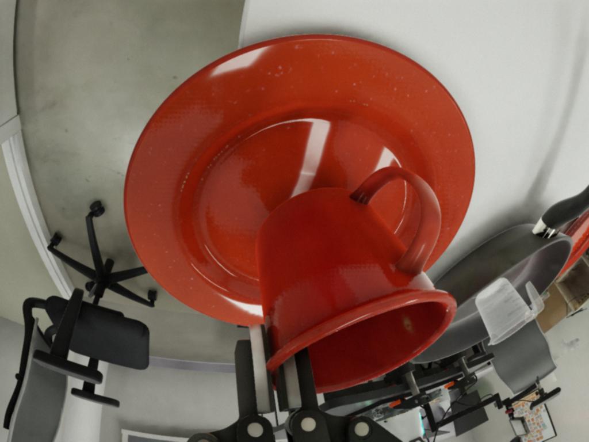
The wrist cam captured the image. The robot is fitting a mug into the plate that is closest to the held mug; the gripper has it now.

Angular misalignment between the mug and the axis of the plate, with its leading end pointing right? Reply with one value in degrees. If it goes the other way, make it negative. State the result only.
-5
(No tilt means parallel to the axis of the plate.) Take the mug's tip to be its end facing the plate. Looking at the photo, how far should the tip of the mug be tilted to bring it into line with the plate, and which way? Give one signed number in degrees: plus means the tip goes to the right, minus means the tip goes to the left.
5°
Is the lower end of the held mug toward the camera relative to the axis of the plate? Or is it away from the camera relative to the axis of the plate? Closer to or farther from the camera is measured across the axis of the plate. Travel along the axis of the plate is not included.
toward
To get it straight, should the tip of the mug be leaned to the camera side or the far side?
Lean it 2° to the camera side.
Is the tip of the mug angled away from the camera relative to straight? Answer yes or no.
yes
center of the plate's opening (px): (316, 243)
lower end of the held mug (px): (317, 240)
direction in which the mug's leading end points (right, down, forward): [-0.22, -0.61, 0.77]
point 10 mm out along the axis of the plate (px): (319, 253)
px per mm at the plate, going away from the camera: 1.0
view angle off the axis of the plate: 48°
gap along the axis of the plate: 0.94 cm
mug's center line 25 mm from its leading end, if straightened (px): (326, 270)
